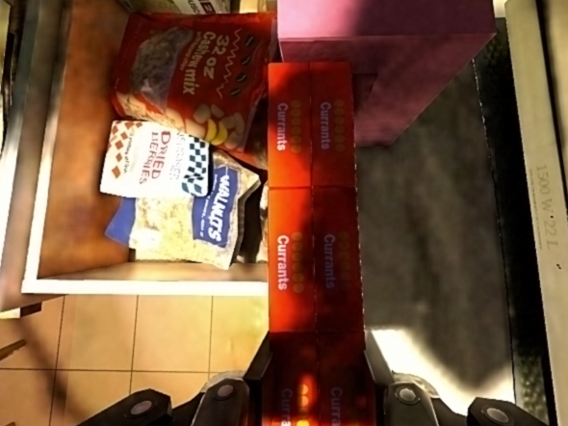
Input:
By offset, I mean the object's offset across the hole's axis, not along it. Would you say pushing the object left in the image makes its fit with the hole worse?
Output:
Yes
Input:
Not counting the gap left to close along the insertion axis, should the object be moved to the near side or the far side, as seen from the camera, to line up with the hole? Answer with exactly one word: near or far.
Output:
far
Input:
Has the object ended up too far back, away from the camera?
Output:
No
